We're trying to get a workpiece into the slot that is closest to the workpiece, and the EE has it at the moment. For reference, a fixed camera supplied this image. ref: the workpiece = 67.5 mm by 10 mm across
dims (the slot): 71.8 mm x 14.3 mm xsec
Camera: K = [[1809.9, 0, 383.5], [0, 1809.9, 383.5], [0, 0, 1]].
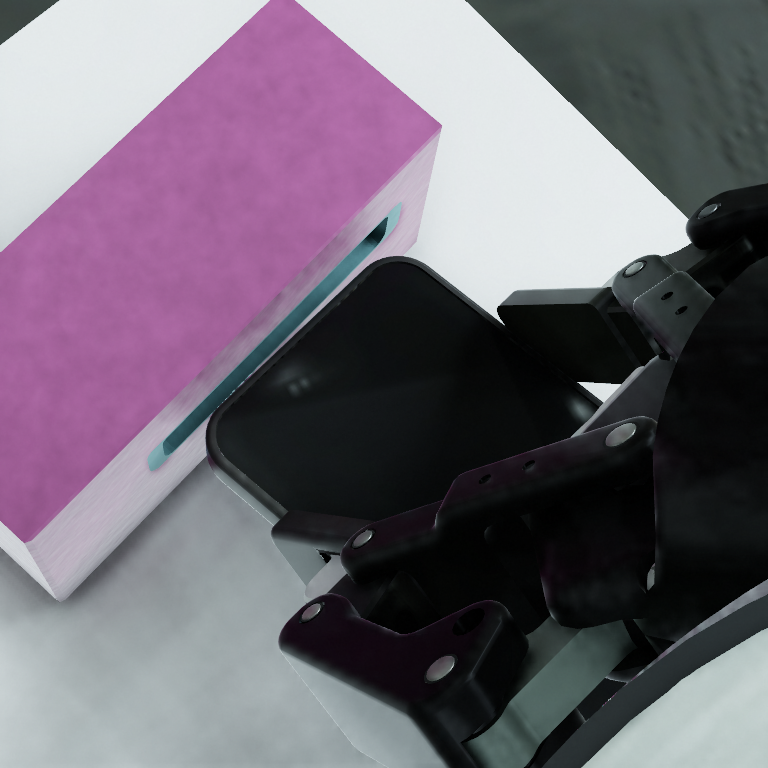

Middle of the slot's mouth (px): x=277, y=336
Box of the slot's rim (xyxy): [162, 214, 388, 459]
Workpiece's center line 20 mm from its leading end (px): x=361, y=399
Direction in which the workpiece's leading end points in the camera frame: [-0.75, -0.61, 0.26]
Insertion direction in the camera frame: [-0.74, -0.65, 0.15]
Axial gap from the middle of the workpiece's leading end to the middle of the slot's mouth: 3.9 mm
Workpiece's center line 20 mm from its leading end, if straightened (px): x=360, y=403
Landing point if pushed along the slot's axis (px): x=279, y=331
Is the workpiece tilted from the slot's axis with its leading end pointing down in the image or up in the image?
Down
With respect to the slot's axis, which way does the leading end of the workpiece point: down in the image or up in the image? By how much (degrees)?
Down, 2 degrees
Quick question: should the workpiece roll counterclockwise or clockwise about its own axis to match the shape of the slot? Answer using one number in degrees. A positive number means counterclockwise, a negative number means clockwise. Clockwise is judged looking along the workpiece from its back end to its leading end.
7
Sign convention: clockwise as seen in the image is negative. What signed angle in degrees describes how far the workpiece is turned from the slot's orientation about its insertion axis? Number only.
-7
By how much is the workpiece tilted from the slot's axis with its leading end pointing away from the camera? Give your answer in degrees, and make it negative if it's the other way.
6
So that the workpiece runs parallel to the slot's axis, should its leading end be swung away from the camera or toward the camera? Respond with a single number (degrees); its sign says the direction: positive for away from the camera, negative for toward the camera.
-6
